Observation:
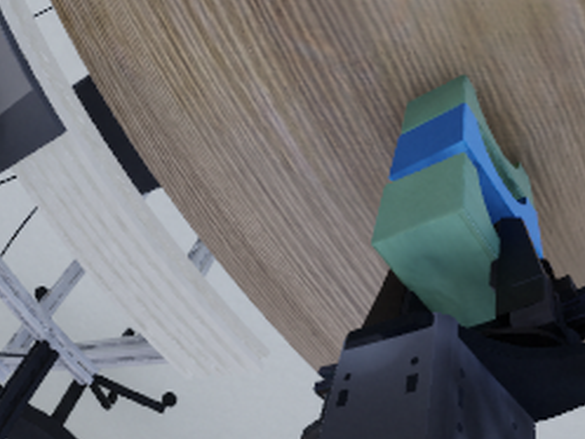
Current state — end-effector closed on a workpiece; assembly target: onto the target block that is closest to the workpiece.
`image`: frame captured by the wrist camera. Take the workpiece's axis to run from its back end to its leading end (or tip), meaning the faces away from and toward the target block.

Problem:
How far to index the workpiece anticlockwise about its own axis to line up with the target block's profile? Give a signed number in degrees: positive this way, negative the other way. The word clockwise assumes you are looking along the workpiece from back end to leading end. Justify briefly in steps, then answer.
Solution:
Across its leading end, its midline runs from [430, 246] to [507, 216]
Matched to the target block, that would run from [431, 247] to [506, 215]
So it's rolled about 2° clockwise
Answer: 2

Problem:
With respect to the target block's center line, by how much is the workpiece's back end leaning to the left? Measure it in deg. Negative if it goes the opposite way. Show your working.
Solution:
Leading end at [467, 232]
30 mm back along its center line: [466, 295]
If it were straight, that would be at [466, 294]
The difference has a component of 0.1 px to the left
At about 3.36 px/mm, that's 0.1 / 3.36 = 0.0 mm
Its back end leans asin(0.0 / 30) = 0° that way
Answer: 0

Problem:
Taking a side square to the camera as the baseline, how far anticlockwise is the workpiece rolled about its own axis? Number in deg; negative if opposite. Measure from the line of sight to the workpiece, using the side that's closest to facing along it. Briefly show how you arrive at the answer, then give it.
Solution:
Across its leading end, its midline runs from [430, 246] to [507, 216]
Square to the camera, that would run from [424, 231] to [511, 232]
So it's rolled about 29° anticlockwise
Answer: 29

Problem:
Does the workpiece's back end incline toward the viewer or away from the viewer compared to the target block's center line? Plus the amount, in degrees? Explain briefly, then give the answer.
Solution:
If it were straight, the workpiece would be seen about 39° from end-on
It's seen about 40° from end-on
Its back end leans 40 - 39 = 1° away from the viewer, so its leading end points toward the viewer
Answer: Away, 1°

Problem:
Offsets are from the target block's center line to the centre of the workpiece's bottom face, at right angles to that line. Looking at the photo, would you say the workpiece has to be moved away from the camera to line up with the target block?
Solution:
No

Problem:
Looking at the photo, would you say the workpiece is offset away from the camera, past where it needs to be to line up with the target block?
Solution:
Yes
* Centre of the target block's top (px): [469, 222]
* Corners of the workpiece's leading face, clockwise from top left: [383, 184], [464, 149], [542, 272], [470, 298]
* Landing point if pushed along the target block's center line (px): [467, 226]
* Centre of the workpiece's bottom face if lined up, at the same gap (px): [469, 227]
